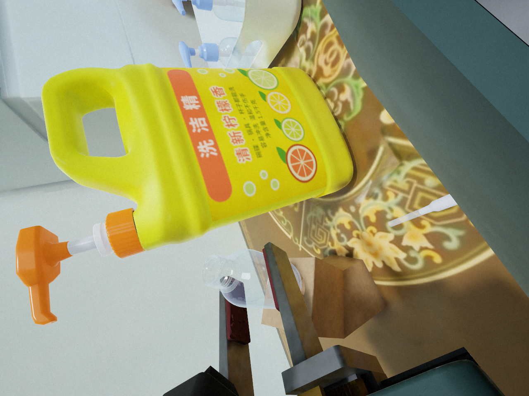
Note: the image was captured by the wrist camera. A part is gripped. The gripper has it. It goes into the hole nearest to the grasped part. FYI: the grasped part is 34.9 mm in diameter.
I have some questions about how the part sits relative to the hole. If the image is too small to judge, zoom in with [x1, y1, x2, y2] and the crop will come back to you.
[180, 130, 410, 360]
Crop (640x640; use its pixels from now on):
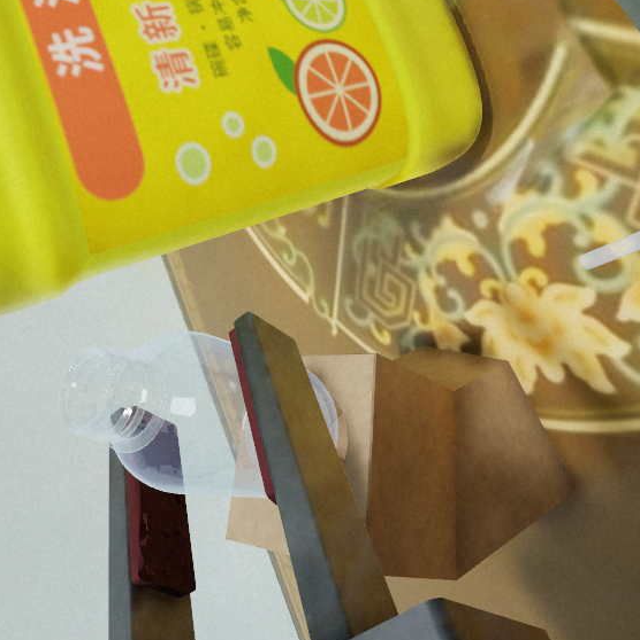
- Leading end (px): (288, 429)
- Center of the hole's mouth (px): (300, 439)
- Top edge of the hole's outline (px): (312, 383)
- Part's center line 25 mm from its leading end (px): (234, 418)
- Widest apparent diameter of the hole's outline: 119 px
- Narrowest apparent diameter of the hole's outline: 88 px
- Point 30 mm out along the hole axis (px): (239, 422)
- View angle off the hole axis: 38°
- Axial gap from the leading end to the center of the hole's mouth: 2.62 cm
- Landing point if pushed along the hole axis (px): (340, 444)
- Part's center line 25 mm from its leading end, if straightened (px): (228, 411)
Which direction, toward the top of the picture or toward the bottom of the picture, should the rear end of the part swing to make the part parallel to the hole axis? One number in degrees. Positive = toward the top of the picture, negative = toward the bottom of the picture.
3
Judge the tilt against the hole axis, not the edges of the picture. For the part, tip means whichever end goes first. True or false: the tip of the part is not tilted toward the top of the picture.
False
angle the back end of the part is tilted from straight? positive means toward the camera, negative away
+6°
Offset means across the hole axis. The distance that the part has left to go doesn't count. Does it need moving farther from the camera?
Yes.
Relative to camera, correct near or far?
Far
